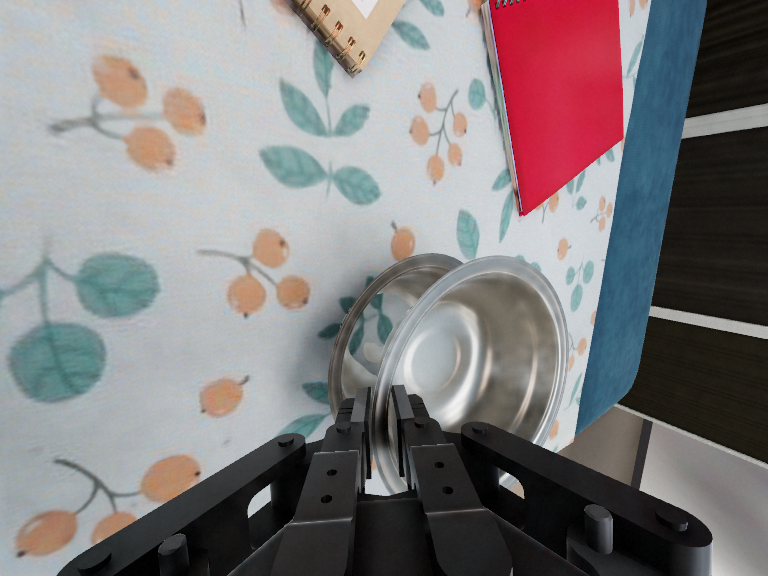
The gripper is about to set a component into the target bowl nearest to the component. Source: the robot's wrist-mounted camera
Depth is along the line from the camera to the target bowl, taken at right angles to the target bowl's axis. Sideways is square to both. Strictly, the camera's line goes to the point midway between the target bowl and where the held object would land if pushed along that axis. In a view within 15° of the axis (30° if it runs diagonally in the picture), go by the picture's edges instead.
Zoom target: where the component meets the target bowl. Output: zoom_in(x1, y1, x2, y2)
zoom_in(200, 200, 550, 550)
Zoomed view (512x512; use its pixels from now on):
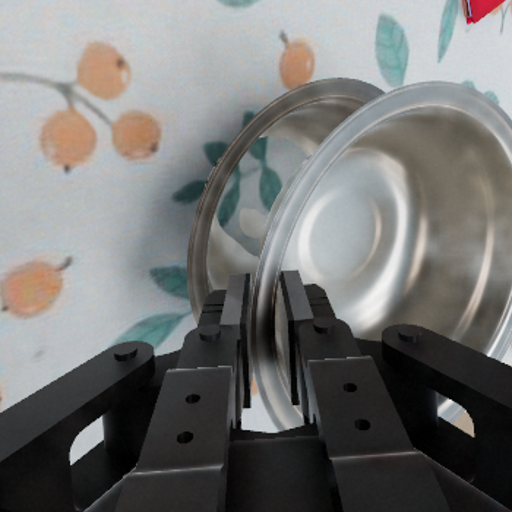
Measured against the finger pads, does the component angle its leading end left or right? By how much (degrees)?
left, 28°
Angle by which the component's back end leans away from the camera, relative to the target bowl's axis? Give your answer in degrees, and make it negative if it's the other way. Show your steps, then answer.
If it were straight, the component would be seen about 50° from end-on
It's seen about 43° from end-on
Its back end leans 50 - 43 = 7° toward the camera, so its leading end points away from the camera
Answer: -7
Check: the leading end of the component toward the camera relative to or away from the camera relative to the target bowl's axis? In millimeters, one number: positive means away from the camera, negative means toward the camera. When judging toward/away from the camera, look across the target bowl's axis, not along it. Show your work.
Leading end at [341, 236], target bowl at [327, 231]
Gap along the axis ≈ 8.0 mm
Pushed straight in, it lands at [328, 229]
Its miss has a component of 0.6 px away from the camera
Scale that way ≈ 1.58 px/mm
Offset = 0.6 / 1.58 = 0.4 mm
Answer: +0.4
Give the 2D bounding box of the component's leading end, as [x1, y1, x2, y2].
[268, 152, 402, 318]
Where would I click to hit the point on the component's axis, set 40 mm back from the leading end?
[413, 272]
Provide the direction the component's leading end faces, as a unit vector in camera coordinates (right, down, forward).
[-0.50, -0.12, 0.86]
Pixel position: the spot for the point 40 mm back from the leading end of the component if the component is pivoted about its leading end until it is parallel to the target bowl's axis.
[420, 276]
